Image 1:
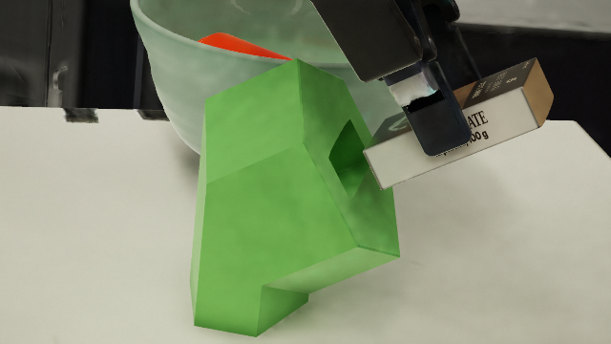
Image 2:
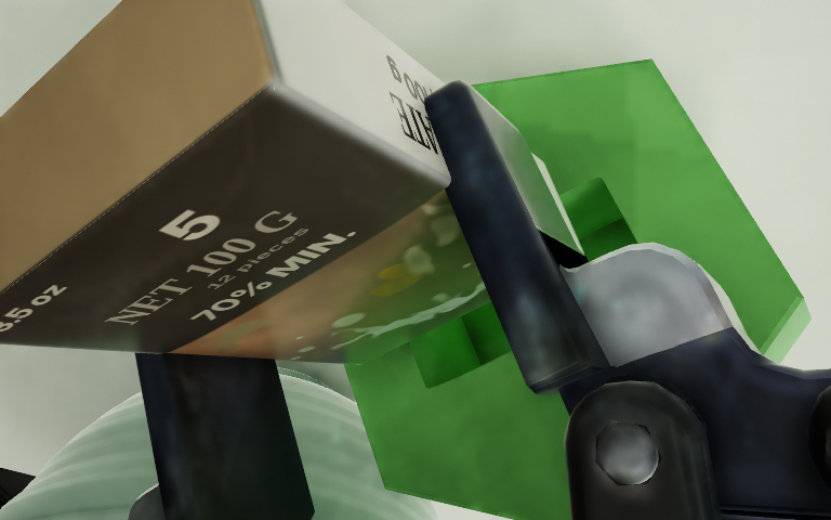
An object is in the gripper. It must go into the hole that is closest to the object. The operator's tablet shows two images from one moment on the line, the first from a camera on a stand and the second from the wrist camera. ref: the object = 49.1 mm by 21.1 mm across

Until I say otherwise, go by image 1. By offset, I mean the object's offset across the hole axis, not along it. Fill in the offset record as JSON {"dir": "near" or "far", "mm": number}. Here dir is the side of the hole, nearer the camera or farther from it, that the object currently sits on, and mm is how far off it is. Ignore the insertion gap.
{"dir": "far", "mm": 6.4}

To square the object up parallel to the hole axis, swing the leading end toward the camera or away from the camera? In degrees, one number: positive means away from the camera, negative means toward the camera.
0

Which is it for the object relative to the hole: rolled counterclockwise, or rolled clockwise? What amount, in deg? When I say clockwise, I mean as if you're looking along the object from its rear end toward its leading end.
Clockwise, 3°

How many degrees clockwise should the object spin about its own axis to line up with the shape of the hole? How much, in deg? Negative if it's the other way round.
-3

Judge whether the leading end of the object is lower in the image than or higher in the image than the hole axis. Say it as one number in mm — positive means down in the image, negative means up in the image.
4.1

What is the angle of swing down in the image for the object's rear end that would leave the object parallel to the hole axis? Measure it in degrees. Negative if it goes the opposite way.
-1

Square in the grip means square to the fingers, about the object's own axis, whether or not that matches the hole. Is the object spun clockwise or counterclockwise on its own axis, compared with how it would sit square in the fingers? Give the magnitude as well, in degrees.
Clockwise, 2°
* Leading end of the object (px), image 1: (383, 155)
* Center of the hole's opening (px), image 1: (350, 158)
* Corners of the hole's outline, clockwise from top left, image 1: (349, 117), (371, 161), (351, 202), (327, 155)
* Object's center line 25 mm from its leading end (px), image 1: (434, 134)
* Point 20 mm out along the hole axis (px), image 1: (391, 141)
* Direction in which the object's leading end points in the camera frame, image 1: [-0.87, 0.35, 0.34]
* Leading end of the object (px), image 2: (446, 266)
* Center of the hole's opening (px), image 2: (509, 286)
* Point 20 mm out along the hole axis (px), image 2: (461, 273)
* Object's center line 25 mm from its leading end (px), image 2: (369, 241)
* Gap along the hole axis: 12.3 mm
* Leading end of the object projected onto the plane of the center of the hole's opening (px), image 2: (476, 275)
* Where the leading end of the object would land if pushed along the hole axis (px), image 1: (358, 165)

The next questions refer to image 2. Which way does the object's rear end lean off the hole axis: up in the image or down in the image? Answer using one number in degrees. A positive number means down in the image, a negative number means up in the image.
-1

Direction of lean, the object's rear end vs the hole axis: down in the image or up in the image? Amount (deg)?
Up, 1°
